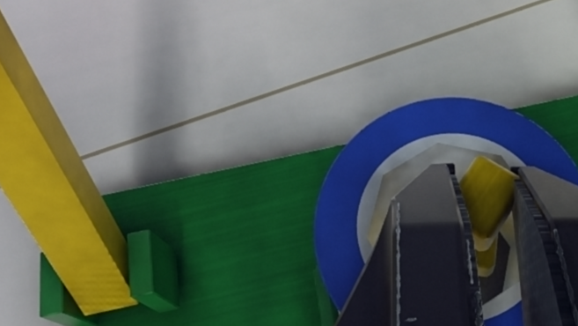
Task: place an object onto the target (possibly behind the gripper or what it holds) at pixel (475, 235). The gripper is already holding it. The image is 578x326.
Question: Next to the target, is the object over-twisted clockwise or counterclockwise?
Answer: clockwise
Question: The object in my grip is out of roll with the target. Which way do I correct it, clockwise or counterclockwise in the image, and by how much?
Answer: Counterclockwise, by 25.1°.
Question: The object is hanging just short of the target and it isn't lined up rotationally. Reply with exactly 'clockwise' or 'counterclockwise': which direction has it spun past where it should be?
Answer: clockwise
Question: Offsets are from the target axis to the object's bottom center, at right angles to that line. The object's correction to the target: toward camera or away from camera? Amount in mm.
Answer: Away from camera, 2.2 mm.
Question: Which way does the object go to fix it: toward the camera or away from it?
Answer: Away from the camera, 2.2 mm.
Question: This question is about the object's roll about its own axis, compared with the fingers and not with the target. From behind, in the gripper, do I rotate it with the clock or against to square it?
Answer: against
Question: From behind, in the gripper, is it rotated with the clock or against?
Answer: with
